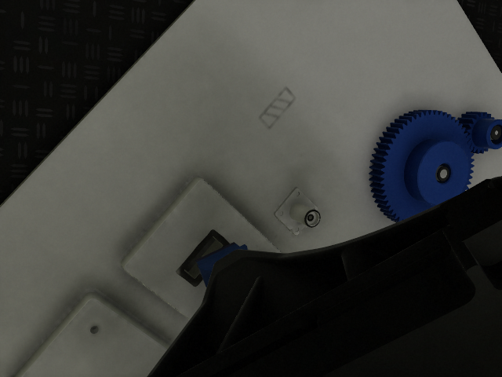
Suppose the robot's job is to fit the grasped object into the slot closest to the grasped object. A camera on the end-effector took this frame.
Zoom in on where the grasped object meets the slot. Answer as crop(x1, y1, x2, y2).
crop(180, 210, 290, 320)
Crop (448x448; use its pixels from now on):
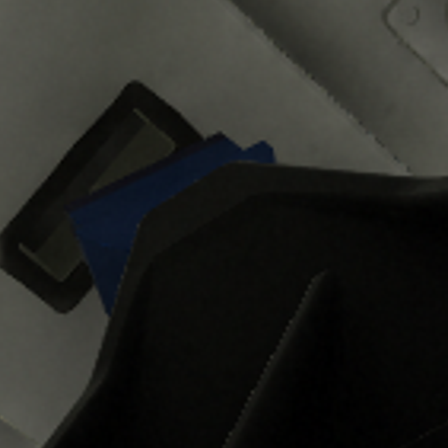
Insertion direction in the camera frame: [-0.41, -0.17, 0.90]
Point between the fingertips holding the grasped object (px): [230, 225]
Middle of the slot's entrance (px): [99, 196]
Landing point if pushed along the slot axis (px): [122, 169]

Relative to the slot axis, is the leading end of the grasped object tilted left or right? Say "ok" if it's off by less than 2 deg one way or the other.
ok
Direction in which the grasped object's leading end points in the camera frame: [-0.40, -0.19, 0.89]

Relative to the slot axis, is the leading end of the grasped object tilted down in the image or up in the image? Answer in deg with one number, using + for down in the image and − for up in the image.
-1

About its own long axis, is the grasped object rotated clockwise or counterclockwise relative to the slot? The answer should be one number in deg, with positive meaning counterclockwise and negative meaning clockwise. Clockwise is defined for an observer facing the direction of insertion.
-27

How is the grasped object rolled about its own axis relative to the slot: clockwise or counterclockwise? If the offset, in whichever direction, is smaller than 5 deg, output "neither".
Clockwise

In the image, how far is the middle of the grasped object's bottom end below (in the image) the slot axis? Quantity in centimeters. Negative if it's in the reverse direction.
-0.3

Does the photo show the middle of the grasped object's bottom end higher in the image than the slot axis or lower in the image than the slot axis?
Higher

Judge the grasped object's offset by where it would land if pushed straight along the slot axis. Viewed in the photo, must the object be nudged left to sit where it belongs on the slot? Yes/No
Yes

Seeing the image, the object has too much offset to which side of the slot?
The right

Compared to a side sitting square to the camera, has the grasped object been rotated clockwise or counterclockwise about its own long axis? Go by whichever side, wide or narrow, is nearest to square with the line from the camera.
Clockwise
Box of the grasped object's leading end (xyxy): [62, 130, 238, 261]
